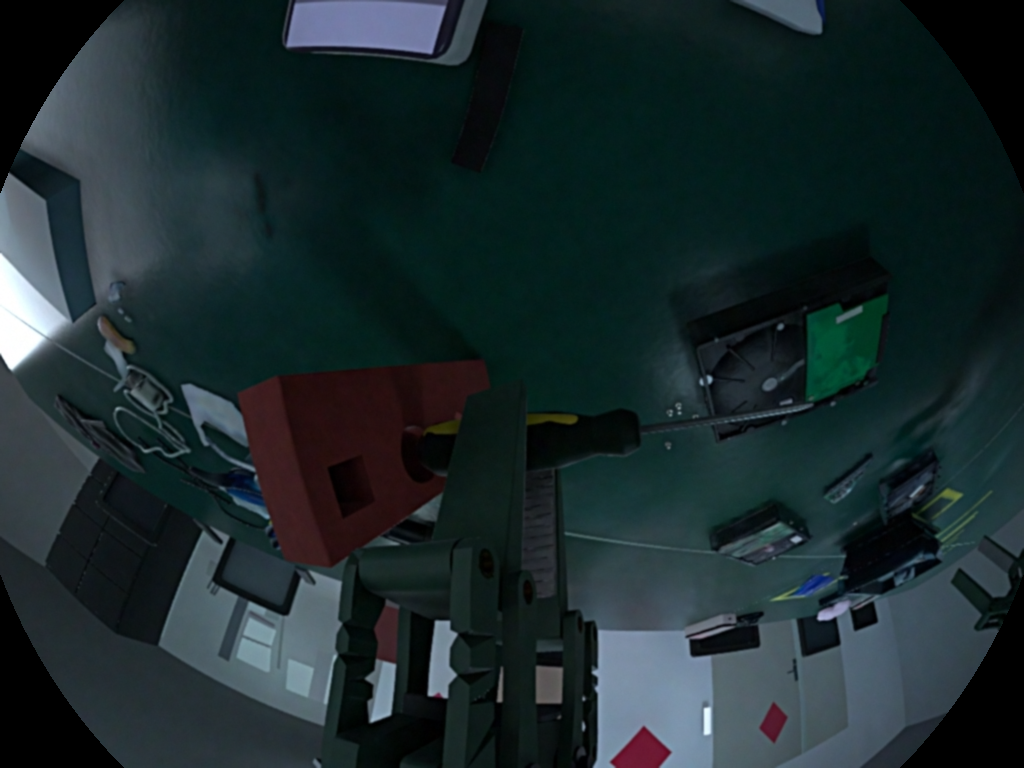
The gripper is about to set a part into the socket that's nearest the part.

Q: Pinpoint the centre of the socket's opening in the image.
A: (418,454)

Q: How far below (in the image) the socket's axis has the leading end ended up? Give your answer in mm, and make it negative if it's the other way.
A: -1.7

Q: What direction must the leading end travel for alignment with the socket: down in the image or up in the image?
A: Down

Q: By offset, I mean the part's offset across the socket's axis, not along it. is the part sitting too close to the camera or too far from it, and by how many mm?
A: too far from the camera, 2.3 mm

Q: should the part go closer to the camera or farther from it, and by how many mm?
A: closer to the camera, 2.3 mm

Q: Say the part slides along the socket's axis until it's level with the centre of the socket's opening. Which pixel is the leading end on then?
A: (421,450)

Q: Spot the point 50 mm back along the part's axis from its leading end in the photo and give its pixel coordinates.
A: (526,442)

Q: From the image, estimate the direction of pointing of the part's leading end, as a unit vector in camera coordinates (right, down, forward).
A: [-0.90, 0.14, 0.42]

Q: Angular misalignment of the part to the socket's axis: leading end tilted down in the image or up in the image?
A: Up

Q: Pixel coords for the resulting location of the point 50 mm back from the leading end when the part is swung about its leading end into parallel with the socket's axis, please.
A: (529,432)

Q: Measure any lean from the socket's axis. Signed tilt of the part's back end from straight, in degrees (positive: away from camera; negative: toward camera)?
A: -5°

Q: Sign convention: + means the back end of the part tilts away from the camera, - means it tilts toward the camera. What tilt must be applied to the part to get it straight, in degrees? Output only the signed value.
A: +5

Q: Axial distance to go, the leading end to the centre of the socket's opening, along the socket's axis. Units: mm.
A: 1.1 mm

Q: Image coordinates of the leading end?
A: (423,450)

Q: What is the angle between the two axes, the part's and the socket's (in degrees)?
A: 7°
